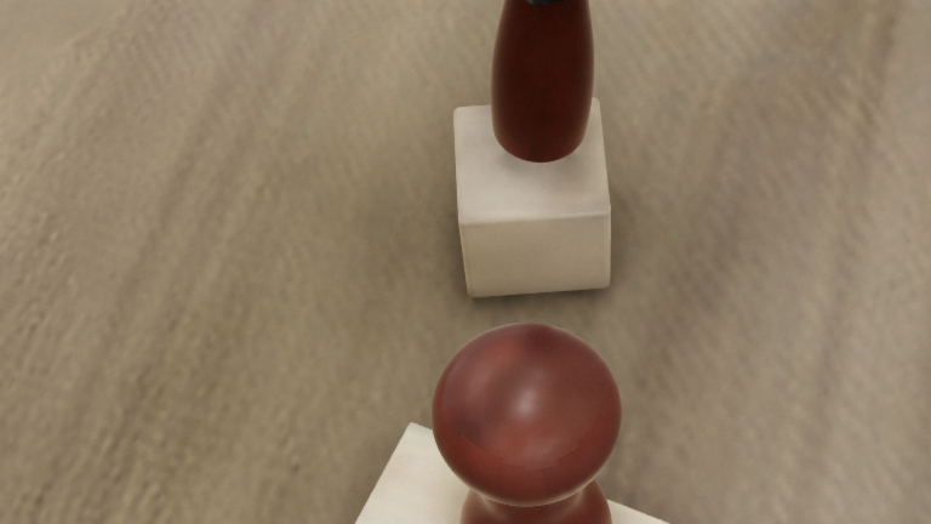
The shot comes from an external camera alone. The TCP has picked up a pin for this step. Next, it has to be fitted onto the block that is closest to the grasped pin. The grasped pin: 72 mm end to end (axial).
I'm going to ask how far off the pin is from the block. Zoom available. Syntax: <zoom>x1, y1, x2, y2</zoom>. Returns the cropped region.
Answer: <zoom>390, 0, 780, 390</zoom>
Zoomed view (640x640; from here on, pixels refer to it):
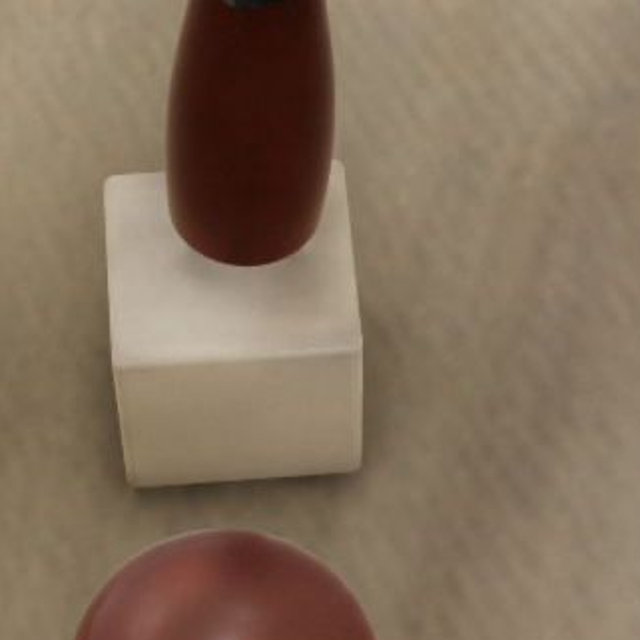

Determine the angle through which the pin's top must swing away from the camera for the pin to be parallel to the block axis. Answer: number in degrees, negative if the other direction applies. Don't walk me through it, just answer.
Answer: -1

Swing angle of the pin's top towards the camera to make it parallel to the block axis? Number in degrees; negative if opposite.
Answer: +1

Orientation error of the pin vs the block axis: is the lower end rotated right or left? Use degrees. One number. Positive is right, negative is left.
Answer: -4

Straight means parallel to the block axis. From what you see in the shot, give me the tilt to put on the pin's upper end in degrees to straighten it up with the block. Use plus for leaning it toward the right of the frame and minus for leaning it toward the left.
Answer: -4°

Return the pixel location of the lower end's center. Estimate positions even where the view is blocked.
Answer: [244, 209]

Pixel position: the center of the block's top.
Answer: [229, 255]

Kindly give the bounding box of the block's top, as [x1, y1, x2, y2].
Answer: [102, 152, 363, 362]

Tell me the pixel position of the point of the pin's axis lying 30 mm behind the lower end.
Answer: [255, 33]

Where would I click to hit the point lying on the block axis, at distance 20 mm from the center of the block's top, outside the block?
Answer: [223, 149]

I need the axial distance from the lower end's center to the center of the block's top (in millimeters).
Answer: 8 mm

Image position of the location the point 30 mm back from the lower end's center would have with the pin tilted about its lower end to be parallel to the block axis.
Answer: [235, 38]

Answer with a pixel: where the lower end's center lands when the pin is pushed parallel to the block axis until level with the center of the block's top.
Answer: [247, 252]
